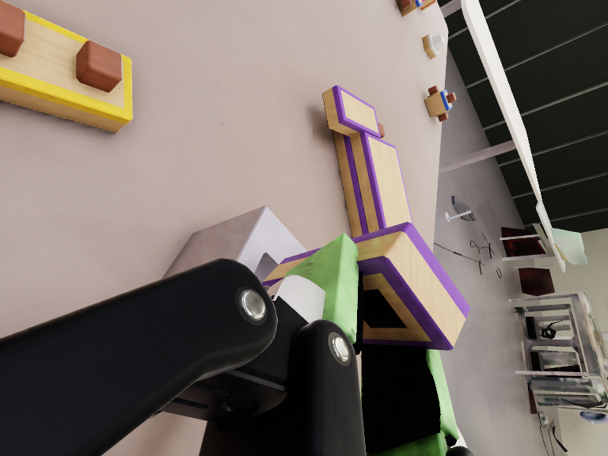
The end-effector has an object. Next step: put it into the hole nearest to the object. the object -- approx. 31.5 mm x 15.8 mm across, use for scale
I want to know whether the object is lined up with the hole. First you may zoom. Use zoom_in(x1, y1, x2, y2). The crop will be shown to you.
zoom_in(210, 140, 520, 450)
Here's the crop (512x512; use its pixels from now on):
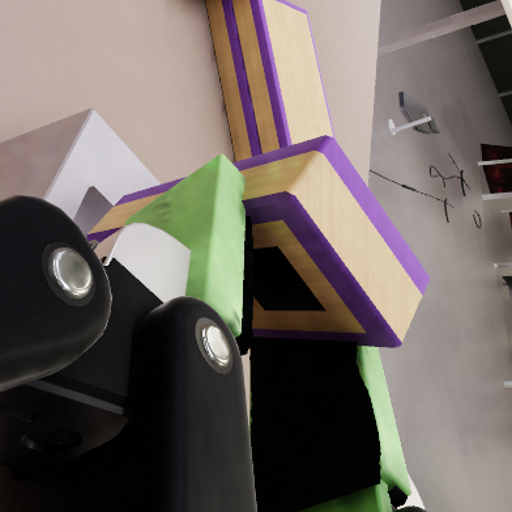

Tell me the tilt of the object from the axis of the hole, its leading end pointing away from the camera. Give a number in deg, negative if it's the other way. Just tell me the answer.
16

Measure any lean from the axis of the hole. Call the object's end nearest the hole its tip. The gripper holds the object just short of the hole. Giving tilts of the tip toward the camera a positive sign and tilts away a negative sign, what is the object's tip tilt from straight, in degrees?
-16°

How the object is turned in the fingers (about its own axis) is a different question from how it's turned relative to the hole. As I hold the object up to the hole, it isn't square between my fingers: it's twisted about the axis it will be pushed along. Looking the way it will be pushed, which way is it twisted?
Clockwise

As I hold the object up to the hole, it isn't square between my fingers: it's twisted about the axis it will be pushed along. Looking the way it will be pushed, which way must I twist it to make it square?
Counterclockwise

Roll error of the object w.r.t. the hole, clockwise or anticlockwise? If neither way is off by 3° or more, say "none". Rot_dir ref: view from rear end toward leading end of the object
Clockwise

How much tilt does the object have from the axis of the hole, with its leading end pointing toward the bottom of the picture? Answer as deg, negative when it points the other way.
-1
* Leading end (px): (144, 264)
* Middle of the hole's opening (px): (120, 254)
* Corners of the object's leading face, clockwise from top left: (124, 193), (199, 288), (164, 336), (81, 238)
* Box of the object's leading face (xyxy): [81, 193, 199, 336]
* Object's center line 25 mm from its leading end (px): (209, 257)
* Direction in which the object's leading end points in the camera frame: [-0.56, 0.22, 0.80]
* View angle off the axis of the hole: 47°
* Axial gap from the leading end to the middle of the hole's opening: 7.5 mm
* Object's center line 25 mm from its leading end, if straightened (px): (231, 252)
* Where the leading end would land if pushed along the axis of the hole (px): (121, 267)
